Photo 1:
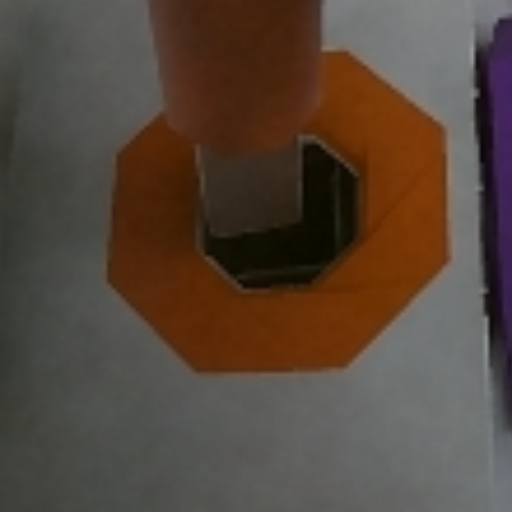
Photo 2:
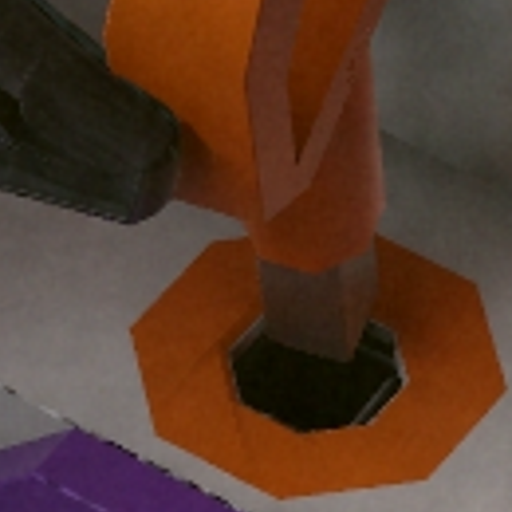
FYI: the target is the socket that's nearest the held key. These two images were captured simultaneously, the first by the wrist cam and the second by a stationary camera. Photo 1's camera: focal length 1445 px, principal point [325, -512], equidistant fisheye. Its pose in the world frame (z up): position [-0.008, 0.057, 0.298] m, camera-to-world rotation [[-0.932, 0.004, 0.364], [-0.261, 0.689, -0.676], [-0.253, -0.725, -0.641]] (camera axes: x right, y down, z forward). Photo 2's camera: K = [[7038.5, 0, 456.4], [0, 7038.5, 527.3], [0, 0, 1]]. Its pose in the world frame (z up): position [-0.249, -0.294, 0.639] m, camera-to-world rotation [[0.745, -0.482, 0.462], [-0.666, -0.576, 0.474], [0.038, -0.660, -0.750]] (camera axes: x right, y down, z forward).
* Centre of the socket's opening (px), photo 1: [274, 208]
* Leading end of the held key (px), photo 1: [249, 204]
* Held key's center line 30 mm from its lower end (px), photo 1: [235, 37]
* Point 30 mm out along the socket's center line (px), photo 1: [160, 75]
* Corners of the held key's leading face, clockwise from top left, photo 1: [206, 178], [279, 165], [294, 230], [218, 243]
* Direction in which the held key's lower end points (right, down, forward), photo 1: [-0.01, 0.80, 0.60]
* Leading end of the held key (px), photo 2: [325, 328]
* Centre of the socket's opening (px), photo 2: [317, 359]
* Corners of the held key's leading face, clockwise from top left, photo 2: [302, 286], [373, 307], [347, 371], [276, 349]
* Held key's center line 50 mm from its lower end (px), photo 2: [292, 48]
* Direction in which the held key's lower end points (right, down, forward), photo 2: [0.04, 0.44, 0.90]
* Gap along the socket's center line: 2 mm
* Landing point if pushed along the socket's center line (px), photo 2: [324, 346]
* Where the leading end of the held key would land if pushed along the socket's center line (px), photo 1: [257, 212]
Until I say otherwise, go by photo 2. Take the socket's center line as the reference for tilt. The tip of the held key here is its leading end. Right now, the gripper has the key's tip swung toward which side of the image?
Right
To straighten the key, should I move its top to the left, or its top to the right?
Top to the right
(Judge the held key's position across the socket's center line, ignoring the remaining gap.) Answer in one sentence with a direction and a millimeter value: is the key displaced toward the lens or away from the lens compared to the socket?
It is displaced 2 mm away from the lens.
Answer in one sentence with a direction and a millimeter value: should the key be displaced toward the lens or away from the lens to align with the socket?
It should be displaced 2 mm toward the lens.
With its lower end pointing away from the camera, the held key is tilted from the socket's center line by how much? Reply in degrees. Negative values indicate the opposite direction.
15
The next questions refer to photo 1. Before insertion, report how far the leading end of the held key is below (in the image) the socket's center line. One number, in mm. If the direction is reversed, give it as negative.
0
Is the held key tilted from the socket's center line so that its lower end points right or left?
Left
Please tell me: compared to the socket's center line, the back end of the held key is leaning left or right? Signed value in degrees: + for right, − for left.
15
